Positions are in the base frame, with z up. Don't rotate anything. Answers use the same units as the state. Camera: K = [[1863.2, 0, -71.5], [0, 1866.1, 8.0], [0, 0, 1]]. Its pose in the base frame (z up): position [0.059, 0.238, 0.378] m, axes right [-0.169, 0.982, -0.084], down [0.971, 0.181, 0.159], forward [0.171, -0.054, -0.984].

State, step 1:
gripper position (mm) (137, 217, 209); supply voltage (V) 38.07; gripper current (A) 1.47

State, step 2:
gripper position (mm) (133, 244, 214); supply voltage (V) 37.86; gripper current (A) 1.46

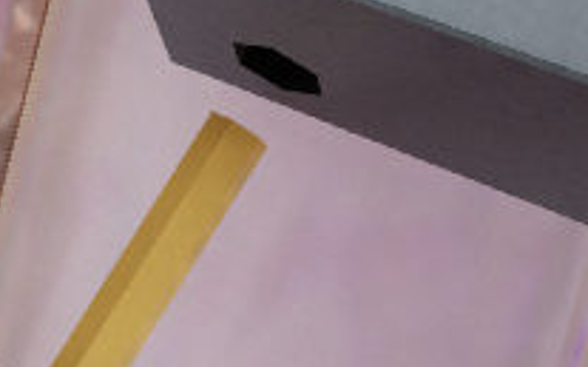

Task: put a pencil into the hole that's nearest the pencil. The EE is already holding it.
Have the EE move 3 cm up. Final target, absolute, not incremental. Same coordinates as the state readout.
(133, 244, 244)
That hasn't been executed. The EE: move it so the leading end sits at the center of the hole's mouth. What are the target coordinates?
(127, 246, 214)
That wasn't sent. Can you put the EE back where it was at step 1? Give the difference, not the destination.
(4, -27, -5)
